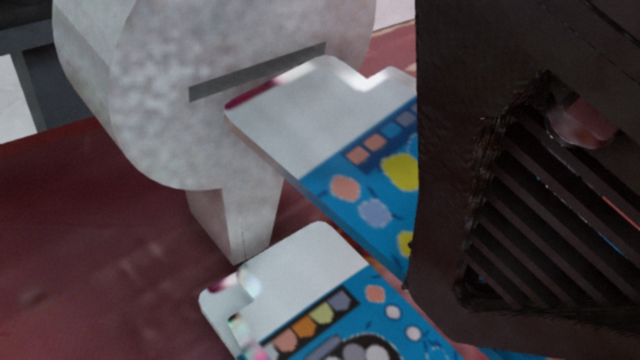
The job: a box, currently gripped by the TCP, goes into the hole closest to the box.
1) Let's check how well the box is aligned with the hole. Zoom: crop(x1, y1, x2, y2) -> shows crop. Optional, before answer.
crop(90, 0, 430, 340)
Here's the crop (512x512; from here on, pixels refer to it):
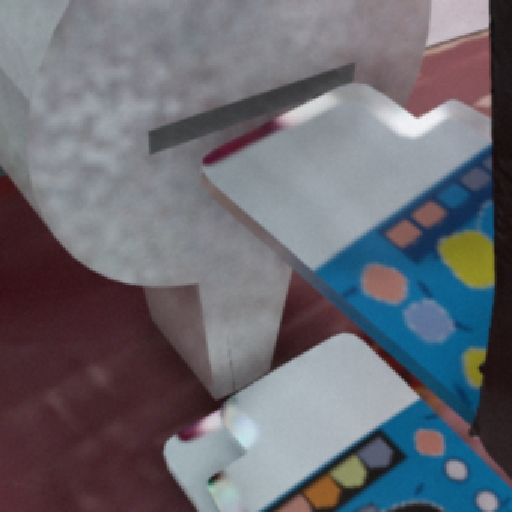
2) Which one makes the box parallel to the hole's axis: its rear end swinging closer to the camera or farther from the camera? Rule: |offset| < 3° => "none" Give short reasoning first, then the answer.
Leading end at [279, 121]
30 mm back along its center line: [403, 220]
If it were straight, that would be at [387, 217]
The difference has a component of 17.7 px farther from the camera
At about 2.87 px/mm, that's 17.7 / 2.87 = 6.2 mm
Its rear end leans asin(6.2 / 30) = 12° that way, so its leading end points closer to the camera
=> Closer
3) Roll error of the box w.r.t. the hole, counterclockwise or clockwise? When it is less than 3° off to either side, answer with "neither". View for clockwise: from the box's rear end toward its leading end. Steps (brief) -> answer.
Across its leading end, its midline runs from [195, 164] to [349, 85]
Matched to the hole, that would run from [195, 168] to [350, 82]
So it's rolled about 2° clockwise
=> neither
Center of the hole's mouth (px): [259, 105]
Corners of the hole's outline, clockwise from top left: [148, 131], [356, 61], [353, 83], [149, 154]
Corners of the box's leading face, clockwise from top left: [196, 158], [351, 79], [348, 91], [194, 171]
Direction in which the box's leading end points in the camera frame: [-0.73, -0.62, 0.29]
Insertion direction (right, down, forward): [-0.63, -0.61, 0.48]
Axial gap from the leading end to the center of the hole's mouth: 6.3 mm
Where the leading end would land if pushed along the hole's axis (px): [259, 104]
